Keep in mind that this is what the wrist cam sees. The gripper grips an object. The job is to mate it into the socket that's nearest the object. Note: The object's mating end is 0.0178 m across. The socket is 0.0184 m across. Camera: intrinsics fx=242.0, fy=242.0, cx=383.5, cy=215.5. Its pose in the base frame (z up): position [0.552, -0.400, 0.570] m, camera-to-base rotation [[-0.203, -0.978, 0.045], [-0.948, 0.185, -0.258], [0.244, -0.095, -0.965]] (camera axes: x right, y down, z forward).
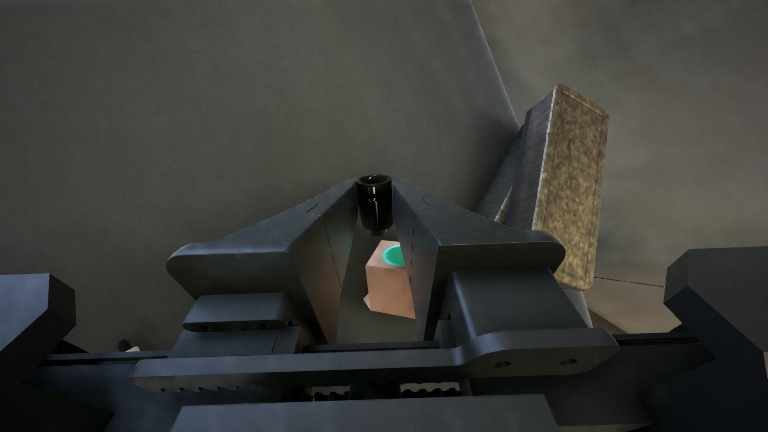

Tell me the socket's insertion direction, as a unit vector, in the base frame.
[-0.89, 0.00, -0.46]

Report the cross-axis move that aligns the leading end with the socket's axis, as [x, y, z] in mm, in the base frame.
[-0.5, -12.4, 1.0]

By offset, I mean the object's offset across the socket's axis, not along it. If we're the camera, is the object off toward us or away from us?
toward us

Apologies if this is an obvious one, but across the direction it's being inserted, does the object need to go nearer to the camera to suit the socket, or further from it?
further

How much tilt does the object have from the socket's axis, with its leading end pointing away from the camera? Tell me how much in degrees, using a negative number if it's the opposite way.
1

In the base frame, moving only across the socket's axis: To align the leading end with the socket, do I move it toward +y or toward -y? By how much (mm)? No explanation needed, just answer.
12.4 mm -y
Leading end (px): [378, 232]
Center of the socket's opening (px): [401, 254]
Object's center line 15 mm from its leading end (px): [376, 206]
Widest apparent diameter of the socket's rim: 32 px
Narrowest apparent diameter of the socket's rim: 18 px
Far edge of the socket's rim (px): [400, 246]
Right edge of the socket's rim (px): [417, 253]
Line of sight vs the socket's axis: 57 degrees
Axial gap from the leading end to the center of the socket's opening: 16.8 mm
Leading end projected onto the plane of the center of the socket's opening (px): [380, 258]
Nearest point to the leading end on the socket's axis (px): [400, 228]
